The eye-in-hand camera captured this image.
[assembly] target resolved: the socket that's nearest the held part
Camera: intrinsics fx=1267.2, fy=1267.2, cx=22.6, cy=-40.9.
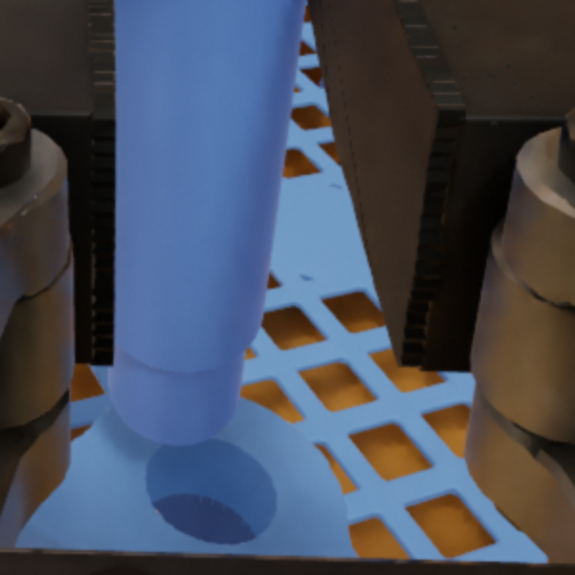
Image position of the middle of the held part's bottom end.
(173, 389)
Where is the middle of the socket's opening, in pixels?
(210, 487)
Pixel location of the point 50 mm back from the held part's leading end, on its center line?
(190, 139)
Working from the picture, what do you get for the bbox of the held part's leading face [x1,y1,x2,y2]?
[108, 333, 239, 450]
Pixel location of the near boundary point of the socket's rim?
(200, 540)
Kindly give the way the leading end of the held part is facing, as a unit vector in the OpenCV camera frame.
[0.04, 0.78, 0.63]
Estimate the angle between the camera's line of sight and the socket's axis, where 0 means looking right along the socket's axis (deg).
43°
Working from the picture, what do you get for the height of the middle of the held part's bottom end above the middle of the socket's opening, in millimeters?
16.6 mm
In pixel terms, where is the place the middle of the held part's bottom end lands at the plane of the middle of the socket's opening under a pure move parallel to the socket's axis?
(156, 475)
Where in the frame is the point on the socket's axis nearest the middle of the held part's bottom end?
(230, 401)
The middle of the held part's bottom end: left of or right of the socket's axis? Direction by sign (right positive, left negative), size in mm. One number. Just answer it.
-7.8
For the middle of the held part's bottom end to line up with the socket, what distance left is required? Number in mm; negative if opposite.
-7.8
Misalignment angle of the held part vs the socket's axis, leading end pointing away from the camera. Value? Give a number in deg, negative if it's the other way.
14
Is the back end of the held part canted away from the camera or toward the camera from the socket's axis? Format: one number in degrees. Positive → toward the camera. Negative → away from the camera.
14
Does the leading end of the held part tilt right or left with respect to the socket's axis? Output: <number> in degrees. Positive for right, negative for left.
4
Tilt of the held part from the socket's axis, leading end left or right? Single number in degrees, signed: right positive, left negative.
4
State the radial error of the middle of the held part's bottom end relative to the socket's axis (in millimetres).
7.9 mm
